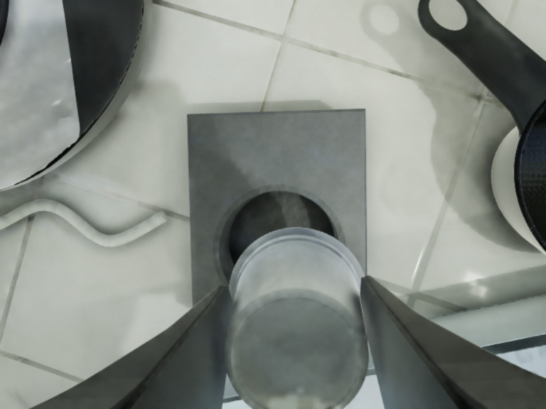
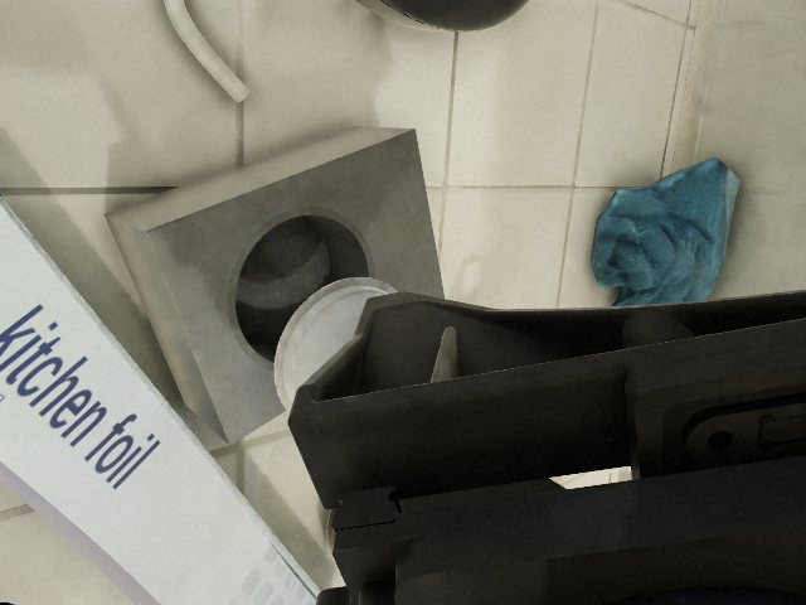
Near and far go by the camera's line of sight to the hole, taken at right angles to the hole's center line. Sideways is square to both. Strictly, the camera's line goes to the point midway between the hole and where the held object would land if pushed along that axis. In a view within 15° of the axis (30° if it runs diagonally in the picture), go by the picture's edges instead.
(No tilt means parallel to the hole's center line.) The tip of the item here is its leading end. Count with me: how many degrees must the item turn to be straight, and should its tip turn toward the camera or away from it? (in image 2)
4 degrees, toward the camera.
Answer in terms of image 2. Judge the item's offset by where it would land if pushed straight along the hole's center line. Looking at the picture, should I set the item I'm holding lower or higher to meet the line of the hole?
higher
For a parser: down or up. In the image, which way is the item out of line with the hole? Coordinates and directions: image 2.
down
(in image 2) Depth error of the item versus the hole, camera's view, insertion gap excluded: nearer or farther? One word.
nearer
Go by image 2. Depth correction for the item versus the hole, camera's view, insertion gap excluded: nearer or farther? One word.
farther
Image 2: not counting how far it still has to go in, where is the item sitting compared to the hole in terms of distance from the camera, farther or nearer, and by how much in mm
nearer, 0.8 mm
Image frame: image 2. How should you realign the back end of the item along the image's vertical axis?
Tilt it up
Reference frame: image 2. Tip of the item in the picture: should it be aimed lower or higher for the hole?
lower
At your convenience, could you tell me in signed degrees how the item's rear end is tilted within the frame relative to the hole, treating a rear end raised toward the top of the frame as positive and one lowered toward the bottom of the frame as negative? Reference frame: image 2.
-4°
